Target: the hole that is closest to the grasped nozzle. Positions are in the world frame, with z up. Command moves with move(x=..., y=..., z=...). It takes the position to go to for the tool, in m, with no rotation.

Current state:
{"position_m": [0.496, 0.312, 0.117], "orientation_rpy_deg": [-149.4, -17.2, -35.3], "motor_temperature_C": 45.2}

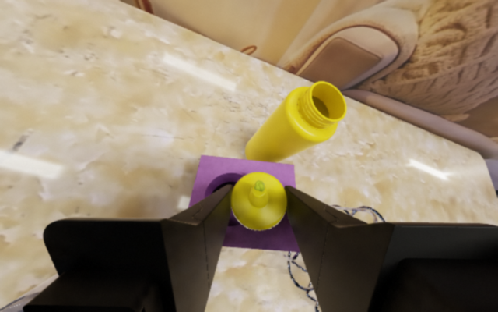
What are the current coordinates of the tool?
[0.496, 0.312, 0.117]
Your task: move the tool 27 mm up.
move(x=0.496, y=0.312, z=0.144)
